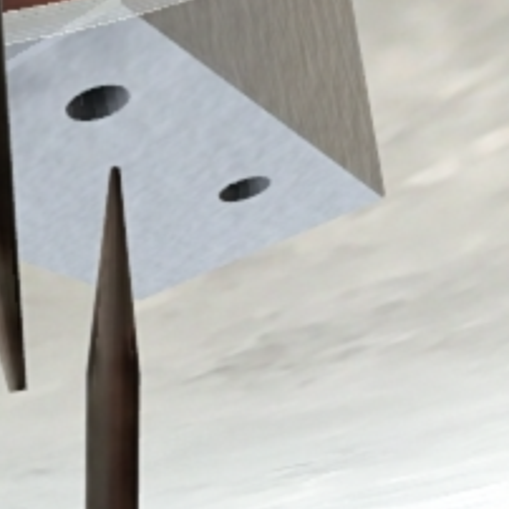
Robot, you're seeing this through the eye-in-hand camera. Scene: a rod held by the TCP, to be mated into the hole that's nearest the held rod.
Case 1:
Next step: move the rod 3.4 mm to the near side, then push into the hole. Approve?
Not yet. That move goes the wrong way. Tilt the rod's tail end 11° right, pivoting on its leading end. Shift the rod 3.4 mm to the far side. Then slide it straight in.

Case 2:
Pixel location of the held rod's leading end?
[114, 168]

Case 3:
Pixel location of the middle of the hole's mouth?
[97, 103]

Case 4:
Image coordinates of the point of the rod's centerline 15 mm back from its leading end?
[113, 361]

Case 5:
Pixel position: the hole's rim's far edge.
[100, 118]

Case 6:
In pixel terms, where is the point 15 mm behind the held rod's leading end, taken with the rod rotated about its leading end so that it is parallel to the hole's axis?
[150, 357]

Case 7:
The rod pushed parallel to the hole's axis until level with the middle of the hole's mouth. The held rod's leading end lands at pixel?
[98, 81]
